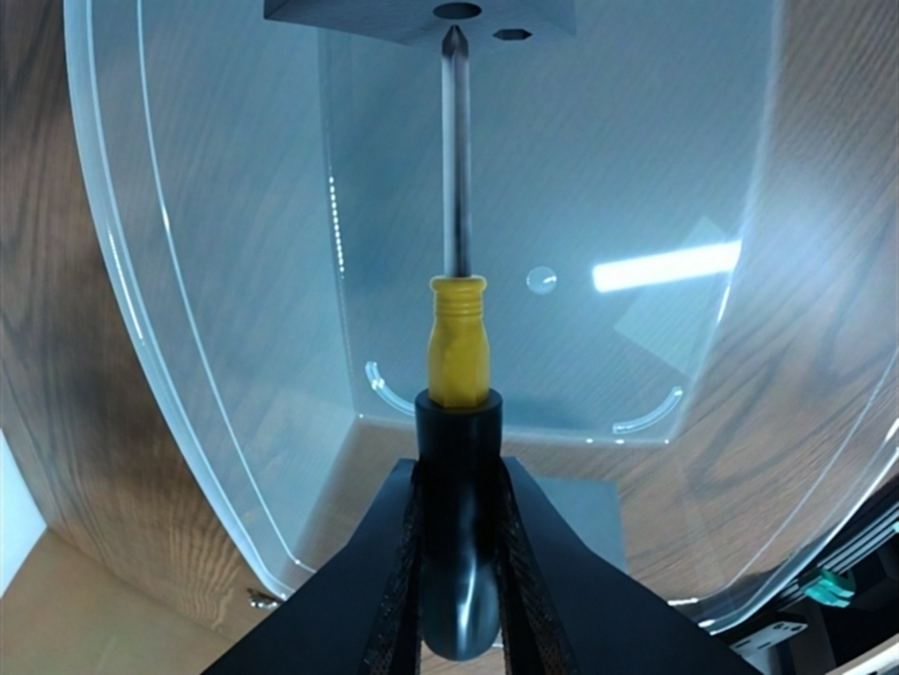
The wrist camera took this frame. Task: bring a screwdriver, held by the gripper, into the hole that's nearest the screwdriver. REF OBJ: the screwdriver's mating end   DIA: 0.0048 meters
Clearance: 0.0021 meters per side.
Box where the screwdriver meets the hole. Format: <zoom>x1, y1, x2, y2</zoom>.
<zoom>310, 0, 550, 240</zoom>
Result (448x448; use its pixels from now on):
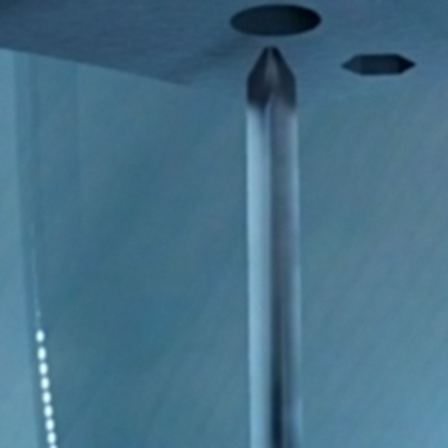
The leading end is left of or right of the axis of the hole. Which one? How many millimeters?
left, 0.6 mm
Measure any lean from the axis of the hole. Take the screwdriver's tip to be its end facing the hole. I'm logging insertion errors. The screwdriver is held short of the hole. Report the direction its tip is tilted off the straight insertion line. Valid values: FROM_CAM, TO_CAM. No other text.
FROM_CAM
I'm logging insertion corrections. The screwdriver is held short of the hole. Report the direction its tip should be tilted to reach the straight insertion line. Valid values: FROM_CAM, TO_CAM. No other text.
TO_CAM
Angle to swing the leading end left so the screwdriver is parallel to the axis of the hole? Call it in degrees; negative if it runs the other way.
1
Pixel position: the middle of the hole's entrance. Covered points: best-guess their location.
(275, 21)
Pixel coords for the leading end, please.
(270, 47)
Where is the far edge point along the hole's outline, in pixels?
(276, 36)
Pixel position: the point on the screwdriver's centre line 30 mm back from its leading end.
(275, 329)
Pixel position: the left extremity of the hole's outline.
(229, 22)
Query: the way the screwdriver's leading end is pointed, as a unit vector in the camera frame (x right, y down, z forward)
[-0.01, -0.97, -0.23]
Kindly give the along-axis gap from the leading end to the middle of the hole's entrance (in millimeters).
3.0 mm
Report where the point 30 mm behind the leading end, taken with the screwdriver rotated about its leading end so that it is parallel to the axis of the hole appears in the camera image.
(280, 331)
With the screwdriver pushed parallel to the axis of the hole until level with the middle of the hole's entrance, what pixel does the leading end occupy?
(269, 21)
